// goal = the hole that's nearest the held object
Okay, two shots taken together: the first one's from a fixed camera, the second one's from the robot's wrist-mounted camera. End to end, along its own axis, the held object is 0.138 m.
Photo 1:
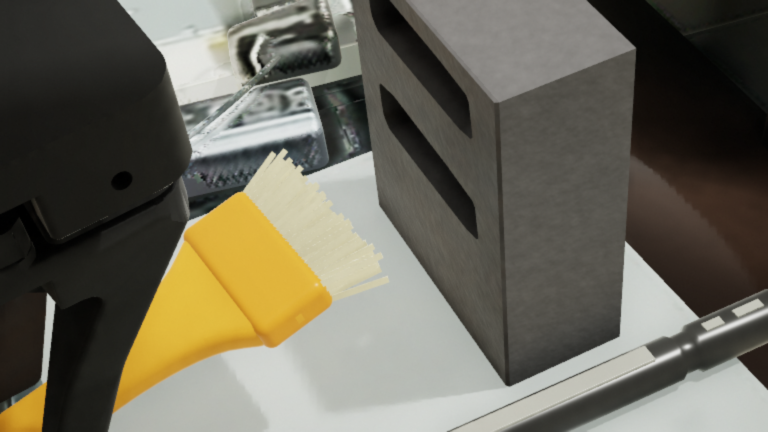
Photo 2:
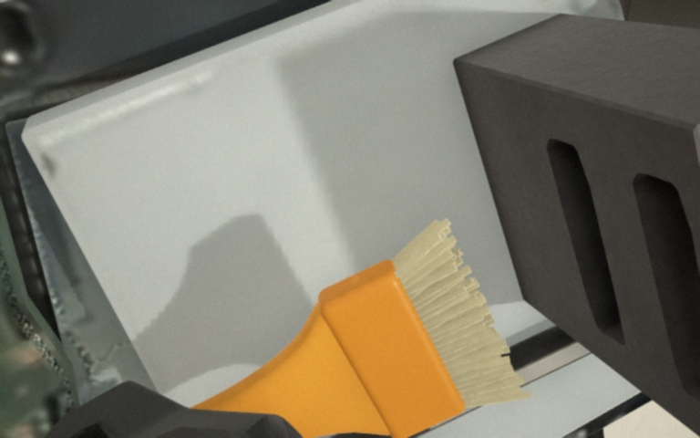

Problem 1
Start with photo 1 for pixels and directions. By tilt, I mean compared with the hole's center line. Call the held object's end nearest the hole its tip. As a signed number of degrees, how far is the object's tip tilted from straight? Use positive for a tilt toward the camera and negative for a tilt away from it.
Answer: +5°
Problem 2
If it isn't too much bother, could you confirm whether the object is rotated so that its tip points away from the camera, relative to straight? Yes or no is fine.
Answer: No
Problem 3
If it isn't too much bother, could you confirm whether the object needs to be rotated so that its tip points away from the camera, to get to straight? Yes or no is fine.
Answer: Yes
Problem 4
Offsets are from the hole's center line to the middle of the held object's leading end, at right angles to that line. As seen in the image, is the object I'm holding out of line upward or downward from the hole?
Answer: downward
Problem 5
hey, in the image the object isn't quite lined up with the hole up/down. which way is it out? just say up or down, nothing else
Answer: down
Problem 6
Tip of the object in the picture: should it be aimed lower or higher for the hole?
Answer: lower
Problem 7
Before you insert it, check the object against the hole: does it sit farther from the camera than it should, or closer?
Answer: Closer
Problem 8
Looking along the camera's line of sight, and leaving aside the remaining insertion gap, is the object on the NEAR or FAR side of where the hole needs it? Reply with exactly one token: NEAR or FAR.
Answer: NEAR
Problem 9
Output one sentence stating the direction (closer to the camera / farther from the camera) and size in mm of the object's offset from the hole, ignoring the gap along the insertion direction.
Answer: The object is 2 mm closer to the camera.
